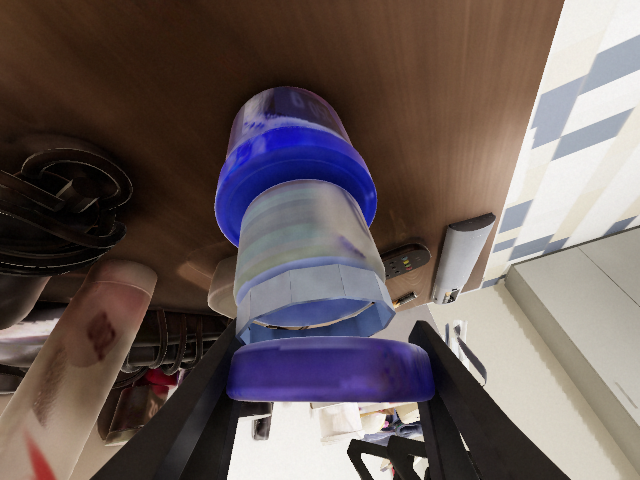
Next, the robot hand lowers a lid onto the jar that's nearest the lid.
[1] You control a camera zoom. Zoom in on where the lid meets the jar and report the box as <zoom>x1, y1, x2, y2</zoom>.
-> <zoom>150, 130, 500, 480</zoom>
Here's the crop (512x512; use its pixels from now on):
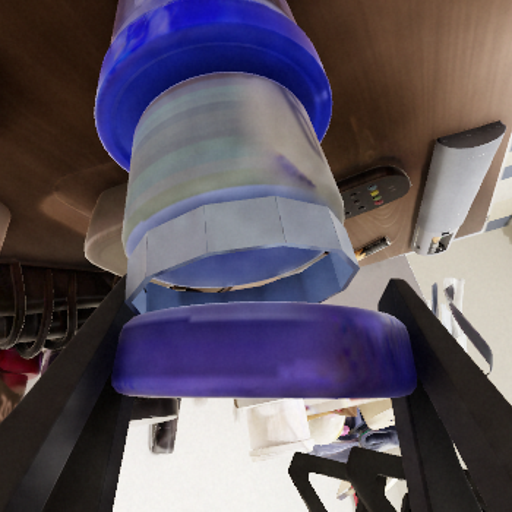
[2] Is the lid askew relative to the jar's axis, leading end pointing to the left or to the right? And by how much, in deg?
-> right, 9.8°
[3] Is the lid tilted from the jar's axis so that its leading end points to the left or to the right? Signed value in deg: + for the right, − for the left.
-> 9.8
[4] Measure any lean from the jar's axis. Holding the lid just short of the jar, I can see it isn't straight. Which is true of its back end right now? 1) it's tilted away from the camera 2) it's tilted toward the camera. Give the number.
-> 1
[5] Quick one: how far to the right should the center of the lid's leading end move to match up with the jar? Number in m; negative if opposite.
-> -0.0032
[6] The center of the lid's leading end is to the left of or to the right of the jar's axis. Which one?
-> right
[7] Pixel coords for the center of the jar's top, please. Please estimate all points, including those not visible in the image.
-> [246, 295]
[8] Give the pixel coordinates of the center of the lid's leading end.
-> [264, 321]
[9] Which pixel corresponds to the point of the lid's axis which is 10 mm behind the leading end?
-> [264, 374]
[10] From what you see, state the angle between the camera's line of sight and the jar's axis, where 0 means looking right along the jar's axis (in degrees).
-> 72.6°
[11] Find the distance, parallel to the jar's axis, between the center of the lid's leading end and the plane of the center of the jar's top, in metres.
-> 0.0064 m
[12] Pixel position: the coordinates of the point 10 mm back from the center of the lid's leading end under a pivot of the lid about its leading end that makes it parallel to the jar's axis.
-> [272, 373]
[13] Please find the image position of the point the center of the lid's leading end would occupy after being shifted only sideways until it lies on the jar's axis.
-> [250, 324]
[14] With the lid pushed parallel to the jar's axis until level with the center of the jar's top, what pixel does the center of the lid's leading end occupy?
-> [259, 293]
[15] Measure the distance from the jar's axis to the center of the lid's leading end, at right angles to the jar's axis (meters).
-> 0.0032 m
